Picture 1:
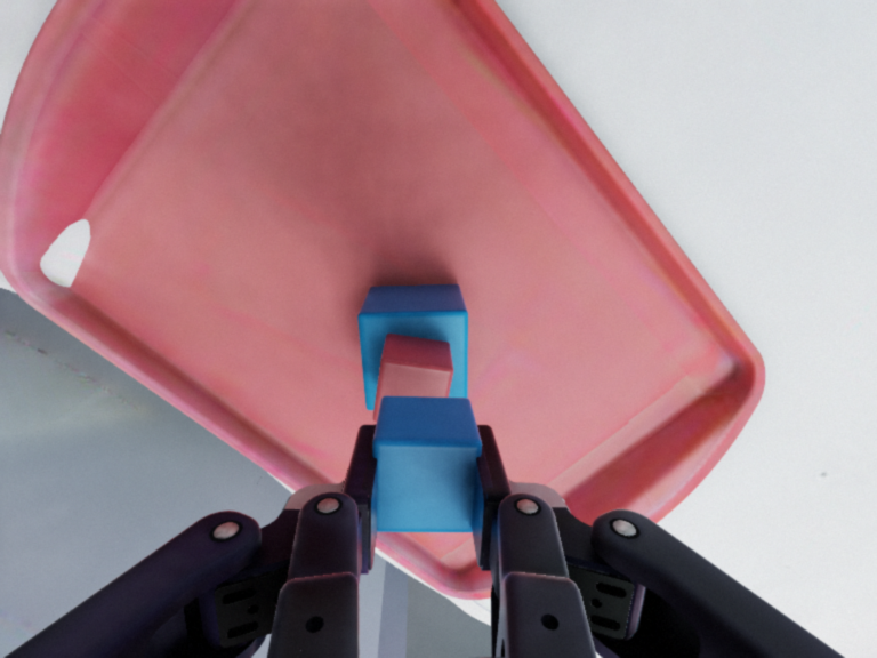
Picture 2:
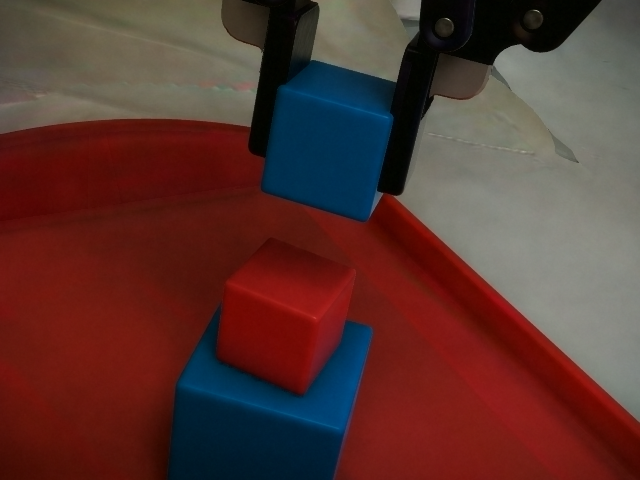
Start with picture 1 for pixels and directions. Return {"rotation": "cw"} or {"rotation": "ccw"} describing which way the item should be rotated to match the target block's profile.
{"rotation": "cw"}
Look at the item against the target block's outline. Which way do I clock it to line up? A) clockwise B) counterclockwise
A
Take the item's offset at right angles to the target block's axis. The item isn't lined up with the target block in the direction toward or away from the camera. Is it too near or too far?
Too near
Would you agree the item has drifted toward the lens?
Yes
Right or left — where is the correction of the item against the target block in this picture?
Left
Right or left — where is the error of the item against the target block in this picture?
Right
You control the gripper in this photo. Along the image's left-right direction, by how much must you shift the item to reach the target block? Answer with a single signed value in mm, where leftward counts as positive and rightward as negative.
+4.7 mm
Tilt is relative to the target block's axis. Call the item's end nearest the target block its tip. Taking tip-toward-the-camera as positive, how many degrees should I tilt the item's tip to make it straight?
5 degrees
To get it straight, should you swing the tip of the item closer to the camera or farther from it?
closer
